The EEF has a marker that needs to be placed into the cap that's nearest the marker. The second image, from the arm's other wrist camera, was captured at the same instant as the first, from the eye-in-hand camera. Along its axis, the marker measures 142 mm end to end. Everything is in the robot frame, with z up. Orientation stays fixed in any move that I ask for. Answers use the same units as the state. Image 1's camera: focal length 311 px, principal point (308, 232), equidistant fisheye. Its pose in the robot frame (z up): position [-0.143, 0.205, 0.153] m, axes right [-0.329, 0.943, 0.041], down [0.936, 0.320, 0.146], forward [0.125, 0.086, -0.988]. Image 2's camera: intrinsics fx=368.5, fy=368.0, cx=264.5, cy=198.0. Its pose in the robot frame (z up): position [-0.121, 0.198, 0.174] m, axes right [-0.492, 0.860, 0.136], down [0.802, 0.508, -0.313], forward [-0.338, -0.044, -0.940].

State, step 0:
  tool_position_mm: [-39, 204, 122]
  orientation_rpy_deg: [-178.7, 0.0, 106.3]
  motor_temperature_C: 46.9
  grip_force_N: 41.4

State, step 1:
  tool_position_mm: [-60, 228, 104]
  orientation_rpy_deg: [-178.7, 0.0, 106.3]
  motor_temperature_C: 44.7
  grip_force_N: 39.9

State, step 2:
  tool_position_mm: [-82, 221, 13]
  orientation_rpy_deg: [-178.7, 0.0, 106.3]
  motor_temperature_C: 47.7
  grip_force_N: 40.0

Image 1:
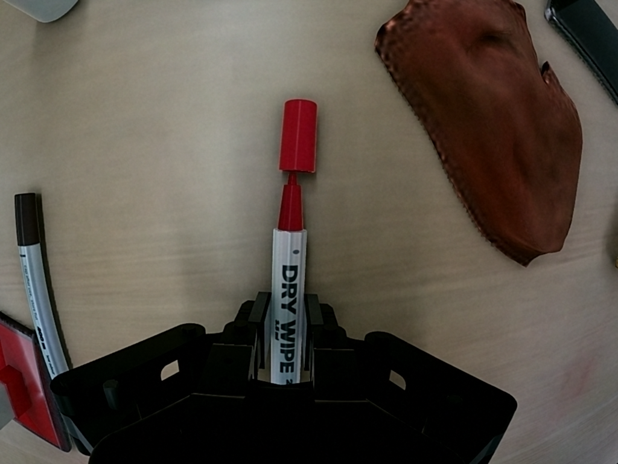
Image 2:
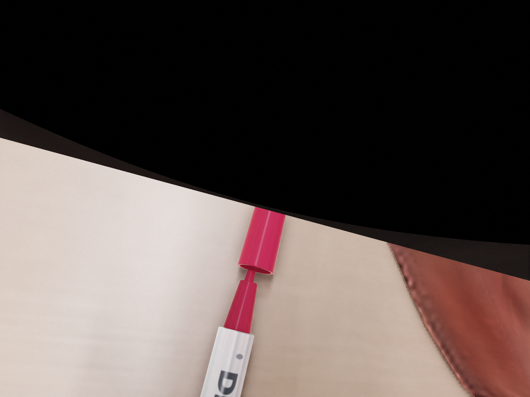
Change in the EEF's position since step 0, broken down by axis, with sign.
[-43, 17, -109]
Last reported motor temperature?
47.7 C
